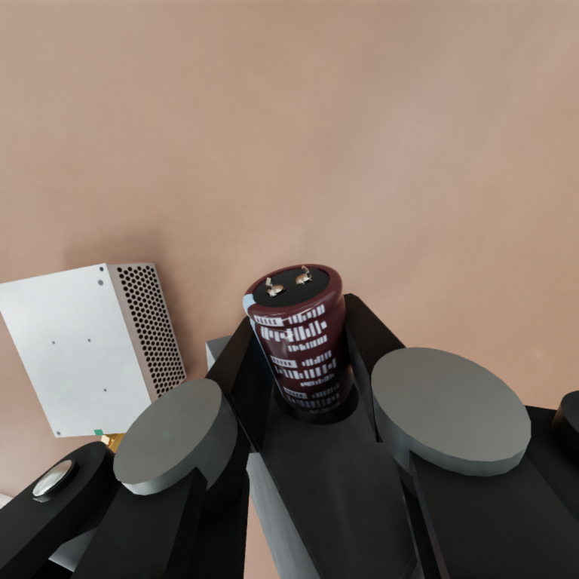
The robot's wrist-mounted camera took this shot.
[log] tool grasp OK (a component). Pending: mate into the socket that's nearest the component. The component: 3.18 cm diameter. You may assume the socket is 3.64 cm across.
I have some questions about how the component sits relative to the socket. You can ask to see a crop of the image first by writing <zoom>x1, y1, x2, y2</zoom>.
<zoom>160, 220, 420, 480</zoom>
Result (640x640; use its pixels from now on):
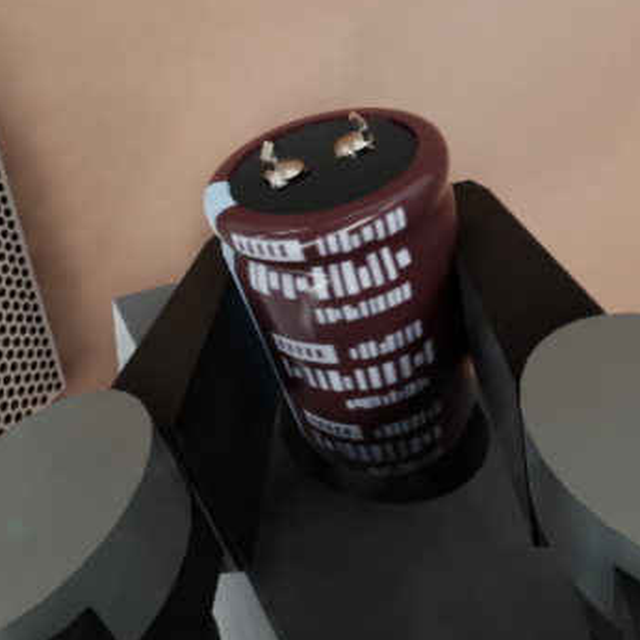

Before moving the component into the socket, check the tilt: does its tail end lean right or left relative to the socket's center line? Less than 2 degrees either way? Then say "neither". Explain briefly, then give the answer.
Leading end at [381, 382]
50 mm back along its center line: [313, 129]
If it were straight, that would be at [386, 95]
The difference has a component of 63.7 px left
At about 7.1 px/mm, that's 63.7 / 7.1 = 9.0 mm
Its tail end leans asin(9.0 / 50) = 10° that way, so its leading end points right
=> left

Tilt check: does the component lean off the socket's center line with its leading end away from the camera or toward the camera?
away

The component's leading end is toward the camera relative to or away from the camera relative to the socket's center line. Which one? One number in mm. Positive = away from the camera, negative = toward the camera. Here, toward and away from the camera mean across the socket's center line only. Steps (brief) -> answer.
Leading end at [381, 382], socket at [380, 412]
Gap along the axis ≈ 5.8 mm
Pushed straight in, it lands at [381, 411]
Its miss has a component of 0.7 px away from the camera
Scale that way ≈ 3.87 px/mm
Offset = 0.7 / 3.87 = 0.2 mm
=> +0.2

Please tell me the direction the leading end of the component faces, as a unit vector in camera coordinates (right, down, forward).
[0.24, 0.85, 0.47]

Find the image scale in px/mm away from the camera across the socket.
3.9

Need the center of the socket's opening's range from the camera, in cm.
9.3 cm

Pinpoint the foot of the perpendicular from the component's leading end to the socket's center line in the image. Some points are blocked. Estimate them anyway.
[381, 383]
